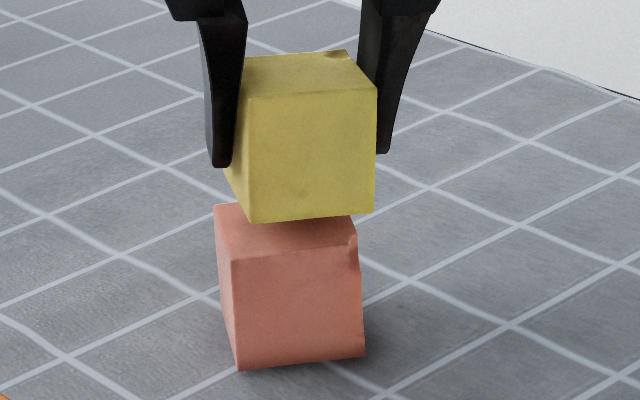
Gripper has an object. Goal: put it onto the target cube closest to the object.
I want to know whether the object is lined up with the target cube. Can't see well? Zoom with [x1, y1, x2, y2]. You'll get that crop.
[180, 40, 460, 320]
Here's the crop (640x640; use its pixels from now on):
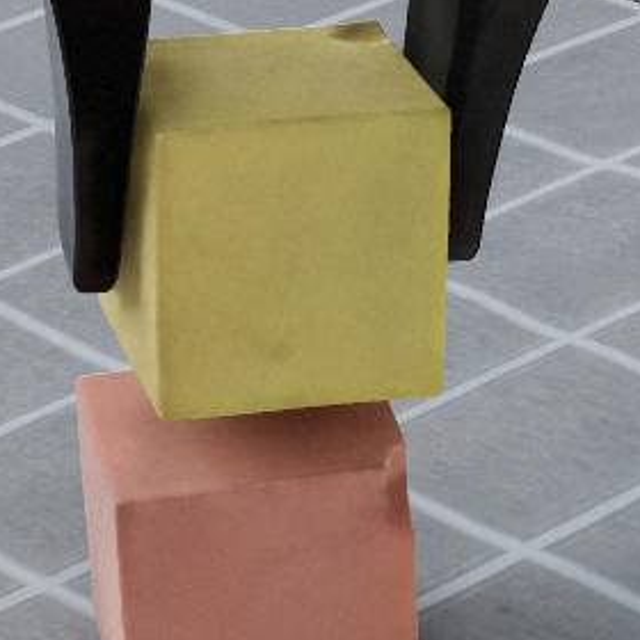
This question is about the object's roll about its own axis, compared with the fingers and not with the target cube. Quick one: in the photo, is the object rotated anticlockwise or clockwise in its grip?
It's rotated anticlockwise in its grip.
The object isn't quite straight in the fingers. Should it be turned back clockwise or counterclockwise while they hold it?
It should be turned back clockwise, 6 degrees.
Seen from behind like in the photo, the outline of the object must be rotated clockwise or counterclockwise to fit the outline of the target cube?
clockwise
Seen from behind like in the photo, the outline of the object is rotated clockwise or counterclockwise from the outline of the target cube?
counterclockwise
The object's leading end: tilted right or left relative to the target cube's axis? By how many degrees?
Left, 5 degrees
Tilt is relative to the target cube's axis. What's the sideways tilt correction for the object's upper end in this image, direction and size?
Left, 5°
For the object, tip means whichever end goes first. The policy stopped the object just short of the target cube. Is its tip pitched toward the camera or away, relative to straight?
Its tip is pitched toward the camera.
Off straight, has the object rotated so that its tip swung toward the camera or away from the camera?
Toward the camera
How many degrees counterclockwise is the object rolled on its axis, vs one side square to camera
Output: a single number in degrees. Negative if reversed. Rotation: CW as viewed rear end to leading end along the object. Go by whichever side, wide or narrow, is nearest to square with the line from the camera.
14
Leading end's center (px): (268, 351)
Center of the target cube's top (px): (241, 415)
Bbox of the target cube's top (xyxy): [72, 334, 420, 502]
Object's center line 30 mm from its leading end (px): (275, 111)
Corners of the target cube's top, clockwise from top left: (72, 370), (360, 334), (420, 462), (113, 502)
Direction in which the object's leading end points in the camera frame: [-0.03, 0.91, 0.40]
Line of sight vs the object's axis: 66 degrees
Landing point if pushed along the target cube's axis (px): (272, 411)
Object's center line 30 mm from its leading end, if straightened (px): (254, 115)
